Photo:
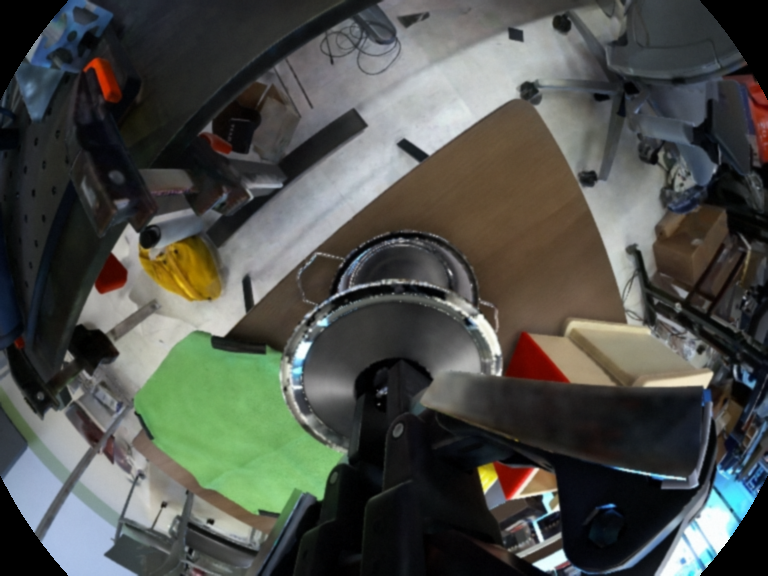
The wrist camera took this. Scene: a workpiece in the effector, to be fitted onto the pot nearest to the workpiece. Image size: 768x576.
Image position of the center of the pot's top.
[406, 308]
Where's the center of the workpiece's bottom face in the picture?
[393, 385]
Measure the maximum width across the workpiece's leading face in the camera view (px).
190
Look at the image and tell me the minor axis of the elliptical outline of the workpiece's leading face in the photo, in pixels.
150
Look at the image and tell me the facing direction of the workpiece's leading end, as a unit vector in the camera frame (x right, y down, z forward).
[-0.05, -0.32, 0.94]
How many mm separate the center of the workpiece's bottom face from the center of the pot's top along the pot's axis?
69.2 mm
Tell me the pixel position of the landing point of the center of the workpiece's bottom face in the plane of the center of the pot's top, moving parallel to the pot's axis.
[384, 317]
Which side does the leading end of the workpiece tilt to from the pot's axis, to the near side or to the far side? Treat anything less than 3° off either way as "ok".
ok
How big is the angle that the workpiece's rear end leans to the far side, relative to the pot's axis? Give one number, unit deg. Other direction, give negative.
-1
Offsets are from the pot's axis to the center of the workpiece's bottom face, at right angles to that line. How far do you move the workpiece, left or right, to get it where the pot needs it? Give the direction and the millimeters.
14.7 mm right
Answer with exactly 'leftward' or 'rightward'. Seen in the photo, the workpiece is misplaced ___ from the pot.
leftward
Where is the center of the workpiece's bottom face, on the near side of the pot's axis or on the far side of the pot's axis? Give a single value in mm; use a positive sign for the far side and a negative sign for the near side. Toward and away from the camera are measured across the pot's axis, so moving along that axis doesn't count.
+3.6
